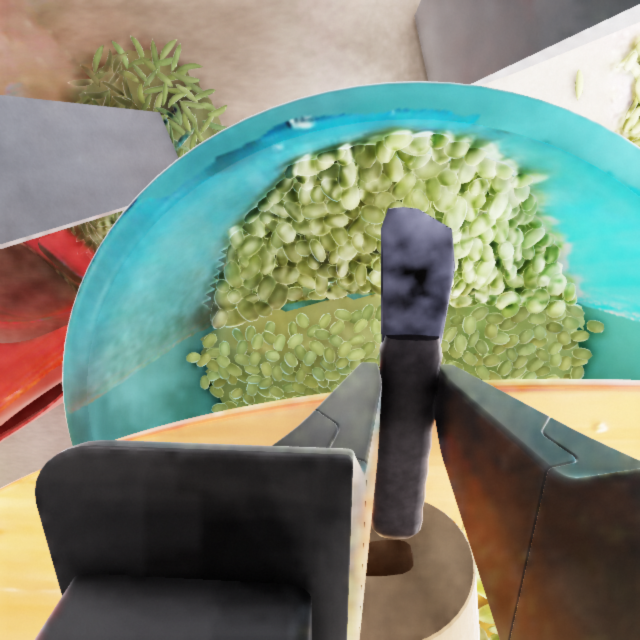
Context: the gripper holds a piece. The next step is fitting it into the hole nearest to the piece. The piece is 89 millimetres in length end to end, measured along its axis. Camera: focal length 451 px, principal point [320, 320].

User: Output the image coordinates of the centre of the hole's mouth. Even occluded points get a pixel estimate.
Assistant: [383, 557]
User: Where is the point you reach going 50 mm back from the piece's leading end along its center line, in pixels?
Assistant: [409, 376]
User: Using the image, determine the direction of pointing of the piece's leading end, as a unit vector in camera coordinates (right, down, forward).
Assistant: [-0.01, 0.92, 0.39]
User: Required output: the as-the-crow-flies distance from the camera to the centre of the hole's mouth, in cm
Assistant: 14.5 cm
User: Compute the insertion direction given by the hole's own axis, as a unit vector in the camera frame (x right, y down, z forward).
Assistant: [0.17, 0.92, 0.36]
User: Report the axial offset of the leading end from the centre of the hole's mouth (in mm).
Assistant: 7 mm
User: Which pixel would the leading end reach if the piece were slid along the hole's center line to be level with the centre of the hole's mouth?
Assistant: [397, 551]
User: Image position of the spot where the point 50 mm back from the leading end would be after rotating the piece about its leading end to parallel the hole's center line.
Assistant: [371, 376]
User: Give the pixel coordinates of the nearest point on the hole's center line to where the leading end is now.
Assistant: [380, 538]
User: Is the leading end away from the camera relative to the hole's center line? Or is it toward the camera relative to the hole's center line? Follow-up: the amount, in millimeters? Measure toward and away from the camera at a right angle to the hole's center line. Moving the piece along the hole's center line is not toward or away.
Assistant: Away, 1 mm
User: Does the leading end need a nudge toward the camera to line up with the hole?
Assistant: Yes
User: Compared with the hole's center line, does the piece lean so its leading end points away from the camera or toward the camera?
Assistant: Away
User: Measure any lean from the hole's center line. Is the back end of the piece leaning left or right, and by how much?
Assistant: Right, 10°
